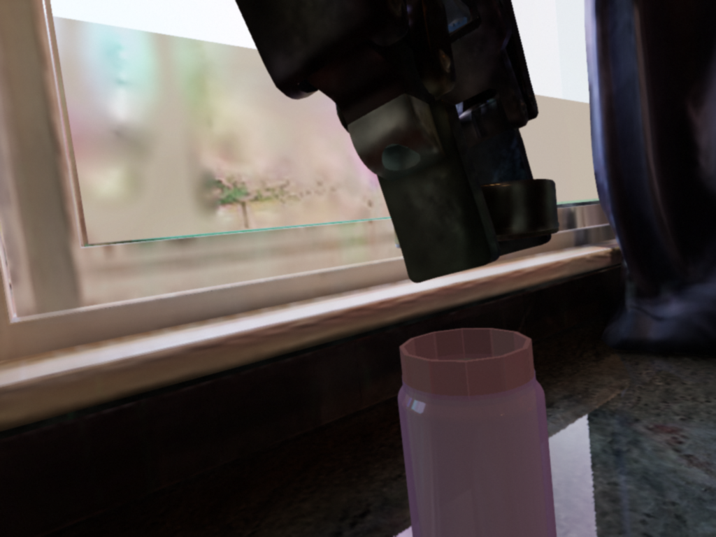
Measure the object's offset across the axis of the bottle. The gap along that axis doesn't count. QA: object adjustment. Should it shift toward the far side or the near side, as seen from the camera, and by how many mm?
Far side, 4 mm
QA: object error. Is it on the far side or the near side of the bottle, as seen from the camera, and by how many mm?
Near side, 4 mm
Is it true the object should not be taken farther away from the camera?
No
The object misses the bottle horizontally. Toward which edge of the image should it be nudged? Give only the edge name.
left
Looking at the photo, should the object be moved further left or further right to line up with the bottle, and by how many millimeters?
Further left, 6 mm
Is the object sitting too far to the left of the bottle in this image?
No
